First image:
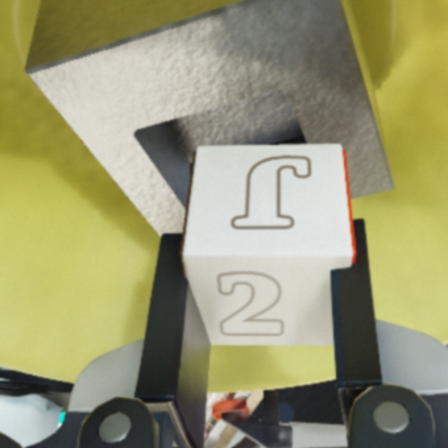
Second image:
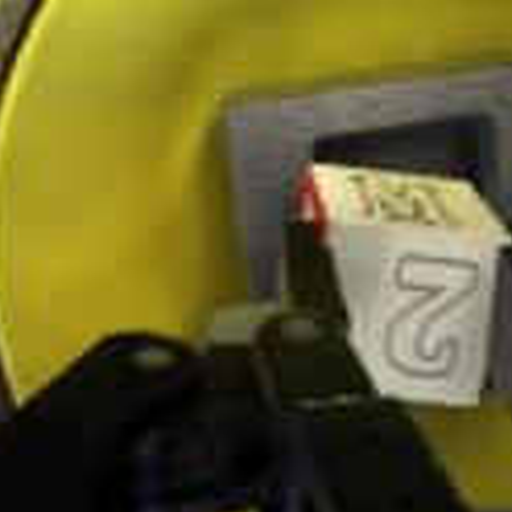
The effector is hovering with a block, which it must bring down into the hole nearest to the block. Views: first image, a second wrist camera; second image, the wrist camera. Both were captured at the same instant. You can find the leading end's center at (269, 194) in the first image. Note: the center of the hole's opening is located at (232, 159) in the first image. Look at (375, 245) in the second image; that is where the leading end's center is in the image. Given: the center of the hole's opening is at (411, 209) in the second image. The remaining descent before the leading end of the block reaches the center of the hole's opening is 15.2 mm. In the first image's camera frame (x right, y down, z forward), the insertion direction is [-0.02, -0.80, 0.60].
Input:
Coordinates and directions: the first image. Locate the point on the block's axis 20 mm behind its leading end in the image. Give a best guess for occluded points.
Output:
(268, 263)

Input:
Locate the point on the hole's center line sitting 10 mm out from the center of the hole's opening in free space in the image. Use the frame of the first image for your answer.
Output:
(233, 191)

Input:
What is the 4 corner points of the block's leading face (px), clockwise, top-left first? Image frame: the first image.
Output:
(192, 144), (345, 142), (338, 237), (205, 238)

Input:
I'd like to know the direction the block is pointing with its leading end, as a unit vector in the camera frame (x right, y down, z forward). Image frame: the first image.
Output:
[0.05, -0.72, 0.69]

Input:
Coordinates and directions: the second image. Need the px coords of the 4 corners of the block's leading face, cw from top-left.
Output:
(305, 161), (472, 181), (442, 325), (281, 307)

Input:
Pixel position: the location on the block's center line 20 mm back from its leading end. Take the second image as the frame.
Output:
(395, 288)

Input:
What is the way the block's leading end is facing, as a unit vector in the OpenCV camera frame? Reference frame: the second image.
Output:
[-0.04, -0.28, 0.96]

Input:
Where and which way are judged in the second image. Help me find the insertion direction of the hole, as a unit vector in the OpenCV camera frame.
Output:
[0.01, -0.15, 0.99]

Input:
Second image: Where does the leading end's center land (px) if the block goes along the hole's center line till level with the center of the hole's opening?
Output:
(366, 228)

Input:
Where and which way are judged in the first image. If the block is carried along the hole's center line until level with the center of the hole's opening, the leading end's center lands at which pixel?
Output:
(266, 143)

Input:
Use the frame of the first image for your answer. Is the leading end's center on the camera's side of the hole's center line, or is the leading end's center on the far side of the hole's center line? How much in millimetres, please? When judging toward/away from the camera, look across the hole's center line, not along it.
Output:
5 mm to the camera's side

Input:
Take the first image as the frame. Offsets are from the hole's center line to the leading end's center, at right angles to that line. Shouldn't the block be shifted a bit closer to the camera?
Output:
No

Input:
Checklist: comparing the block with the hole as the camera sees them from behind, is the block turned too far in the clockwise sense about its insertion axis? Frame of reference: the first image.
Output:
Yes

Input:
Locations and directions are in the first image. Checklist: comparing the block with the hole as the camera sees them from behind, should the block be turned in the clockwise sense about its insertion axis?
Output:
No

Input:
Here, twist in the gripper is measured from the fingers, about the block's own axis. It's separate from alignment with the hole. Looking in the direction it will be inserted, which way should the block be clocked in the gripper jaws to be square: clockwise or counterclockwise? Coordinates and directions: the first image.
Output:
Counterclockwise

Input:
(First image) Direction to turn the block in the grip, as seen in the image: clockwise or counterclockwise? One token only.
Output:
counterclockwise

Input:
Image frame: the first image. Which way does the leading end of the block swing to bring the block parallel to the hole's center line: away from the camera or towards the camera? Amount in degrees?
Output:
7 deg towards

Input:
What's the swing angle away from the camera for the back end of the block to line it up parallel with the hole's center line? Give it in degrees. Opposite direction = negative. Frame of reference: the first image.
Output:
+7

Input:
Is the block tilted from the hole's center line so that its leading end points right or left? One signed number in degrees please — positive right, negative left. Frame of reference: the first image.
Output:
+4

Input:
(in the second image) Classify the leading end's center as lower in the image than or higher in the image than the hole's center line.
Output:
Lower

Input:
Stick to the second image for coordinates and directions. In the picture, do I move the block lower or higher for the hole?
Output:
Move it higher in the picture.
